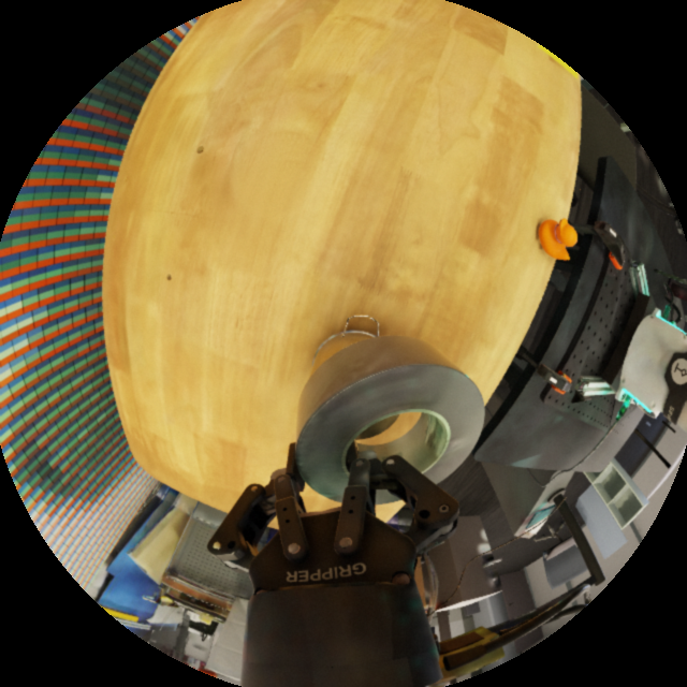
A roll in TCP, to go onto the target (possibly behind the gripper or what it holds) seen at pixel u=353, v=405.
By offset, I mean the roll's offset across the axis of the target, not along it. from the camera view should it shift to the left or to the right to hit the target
to the left

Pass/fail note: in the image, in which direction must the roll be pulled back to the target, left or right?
Left

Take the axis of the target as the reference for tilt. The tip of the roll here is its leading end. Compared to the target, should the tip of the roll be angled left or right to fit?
Right.

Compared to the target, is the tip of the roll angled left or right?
Left.

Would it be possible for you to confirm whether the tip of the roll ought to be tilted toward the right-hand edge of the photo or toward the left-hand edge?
It ought to be tilted toward the right-hand edge.
